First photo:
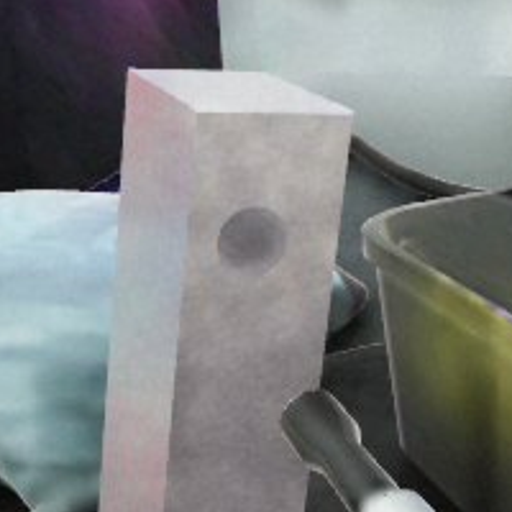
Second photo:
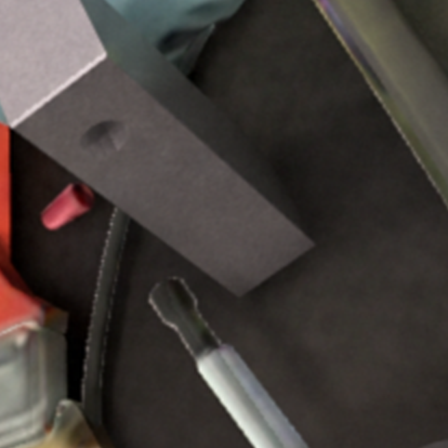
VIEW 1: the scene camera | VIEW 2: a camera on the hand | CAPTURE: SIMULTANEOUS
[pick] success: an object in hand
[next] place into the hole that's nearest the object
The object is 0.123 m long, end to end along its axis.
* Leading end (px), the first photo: [304, 411]
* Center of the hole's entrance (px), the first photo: [252, 242]
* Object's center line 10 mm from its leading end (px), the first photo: [363, 481]
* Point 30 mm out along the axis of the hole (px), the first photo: [381, 346]
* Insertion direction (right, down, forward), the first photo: [-0.32, -0.28, 0.91]
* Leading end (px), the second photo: [163, 287]
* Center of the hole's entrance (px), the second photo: [104, 139]
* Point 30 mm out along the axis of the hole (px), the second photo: [168, 278]
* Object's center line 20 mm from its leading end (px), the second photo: [236, 385]
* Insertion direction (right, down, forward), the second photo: [-0.35, -0.70, 0.62]
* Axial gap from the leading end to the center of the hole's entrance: 25 mm
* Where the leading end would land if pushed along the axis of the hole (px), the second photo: [111, 175]
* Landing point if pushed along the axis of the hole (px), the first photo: [212, 313]
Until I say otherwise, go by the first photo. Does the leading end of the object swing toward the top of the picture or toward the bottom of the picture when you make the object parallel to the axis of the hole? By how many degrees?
12.0° down
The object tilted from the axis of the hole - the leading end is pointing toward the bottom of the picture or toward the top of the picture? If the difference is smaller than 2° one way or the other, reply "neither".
Up
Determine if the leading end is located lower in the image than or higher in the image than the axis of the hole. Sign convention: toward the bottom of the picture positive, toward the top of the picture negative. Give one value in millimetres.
+8
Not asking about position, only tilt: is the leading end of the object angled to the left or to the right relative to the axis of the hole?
Left
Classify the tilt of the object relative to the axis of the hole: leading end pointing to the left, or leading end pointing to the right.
Left
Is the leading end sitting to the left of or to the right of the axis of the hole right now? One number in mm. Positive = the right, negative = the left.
-5
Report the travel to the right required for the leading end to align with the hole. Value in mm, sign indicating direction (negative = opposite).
+5
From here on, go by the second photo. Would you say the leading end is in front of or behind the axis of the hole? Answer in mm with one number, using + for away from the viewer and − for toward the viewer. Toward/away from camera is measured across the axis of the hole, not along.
+9
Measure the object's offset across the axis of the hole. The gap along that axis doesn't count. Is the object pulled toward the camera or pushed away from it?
pushed
